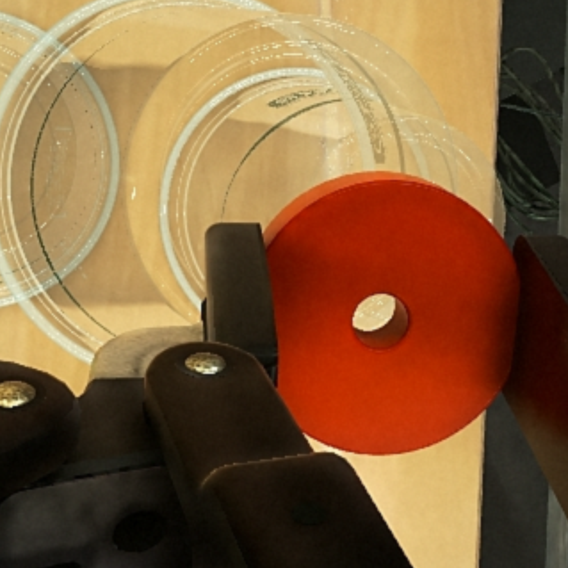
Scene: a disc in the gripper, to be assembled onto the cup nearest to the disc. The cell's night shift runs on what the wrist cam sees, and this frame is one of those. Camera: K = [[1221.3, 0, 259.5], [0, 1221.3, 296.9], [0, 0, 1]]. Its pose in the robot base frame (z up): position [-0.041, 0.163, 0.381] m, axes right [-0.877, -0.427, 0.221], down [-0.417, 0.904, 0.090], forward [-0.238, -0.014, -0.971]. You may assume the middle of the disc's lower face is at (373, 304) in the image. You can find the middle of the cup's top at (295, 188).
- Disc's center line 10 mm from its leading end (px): (386, 321)
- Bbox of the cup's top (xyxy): [159, 50, 423, 323]
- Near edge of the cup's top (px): (161, 164)
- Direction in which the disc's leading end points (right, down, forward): [-0.08, -0.22, 0.97]
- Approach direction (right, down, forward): [-0.22, -0.09, 0.97]
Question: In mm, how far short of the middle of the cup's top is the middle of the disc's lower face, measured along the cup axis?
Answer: Can't tell exactly when looking along the axis: about 7 to 27 mm. A look from the side would help.
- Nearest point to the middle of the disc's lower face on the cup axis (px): (331, 189)
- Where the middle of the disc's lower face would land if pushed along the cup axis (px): (333, 291)
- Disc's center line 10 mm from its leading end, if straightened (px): (397, 311)
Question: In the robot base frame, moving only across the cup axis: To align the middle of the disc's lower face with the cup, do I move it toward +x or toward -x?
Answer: +x
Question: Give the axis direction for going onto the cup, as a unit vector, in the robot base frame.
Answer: [0.00, 0.00, -1.00]
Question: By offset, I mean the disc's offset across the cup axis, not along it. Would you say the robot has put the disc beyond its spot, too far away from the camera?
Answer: Yes
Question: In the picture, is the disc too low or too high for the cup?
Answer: It's too low in the picture.
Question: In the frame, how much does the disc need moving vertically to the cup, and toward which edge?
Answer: 14.5 mm, toward the top edge
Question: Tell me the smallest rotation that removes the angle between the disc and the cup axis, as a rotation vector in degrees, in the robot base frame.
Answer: [10, -4, 0]
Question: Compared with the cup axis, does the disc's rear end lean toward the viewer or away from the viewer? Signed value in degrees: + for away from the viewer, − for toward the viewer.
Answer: -7
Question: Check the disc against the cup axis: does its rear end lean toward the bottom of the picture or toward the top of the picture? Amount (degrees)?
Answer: Down, 9 degrees
